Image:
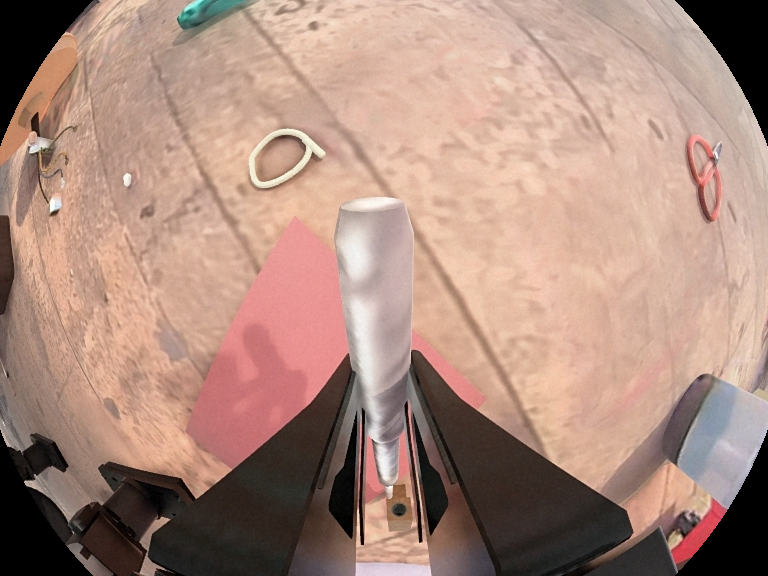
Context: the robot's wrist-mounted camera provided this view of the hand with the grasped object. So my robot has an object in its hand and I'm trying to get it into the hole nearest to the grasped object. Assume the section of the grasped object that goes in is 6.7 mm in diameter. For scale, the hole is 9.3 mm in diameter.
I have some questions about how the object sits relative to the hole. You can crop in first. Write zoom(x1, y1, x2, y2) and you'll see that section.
zoom(340, 460, 440, 560)
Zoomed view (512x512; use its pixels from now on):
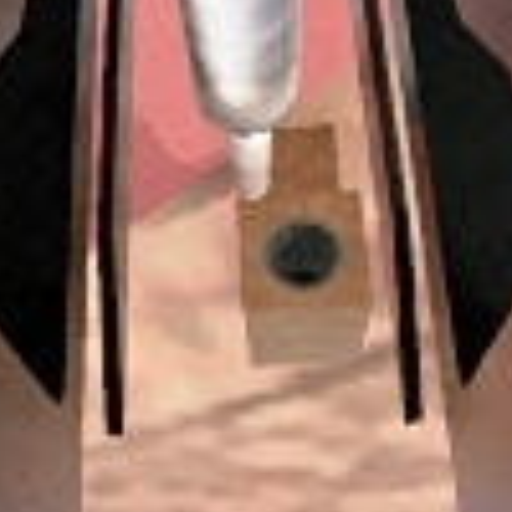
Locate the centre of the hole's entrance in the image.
(302, 253)
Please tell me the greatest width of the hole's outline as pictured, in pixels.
72
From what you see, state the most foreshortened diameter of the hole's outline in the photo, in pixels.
61
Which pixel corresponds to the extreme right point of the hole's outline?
(338, 252)
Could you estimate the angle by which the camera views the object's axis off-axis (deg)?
18
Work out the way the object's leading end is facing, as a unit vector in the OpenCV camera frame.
[0.03, 0.86, 0.50]
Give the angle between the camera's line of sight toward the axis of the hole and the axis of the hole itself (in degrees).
14
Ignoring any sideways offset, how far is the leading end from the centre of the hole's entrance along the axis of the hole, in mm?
Hard to tell when looking along the axis: about 0 to 18 mm. A side view would settle it.
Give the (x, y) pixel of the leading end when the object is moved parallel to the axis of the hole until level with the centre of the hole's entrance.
(253, 207)
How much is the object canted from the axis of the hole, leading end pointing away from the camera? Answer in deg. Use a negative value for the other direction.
0
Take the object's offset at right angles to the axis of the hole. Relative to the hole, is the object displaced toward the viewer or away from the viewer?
Away from the viewer
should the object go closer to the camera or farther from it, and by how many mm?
closer to the camera, 7.2 mm
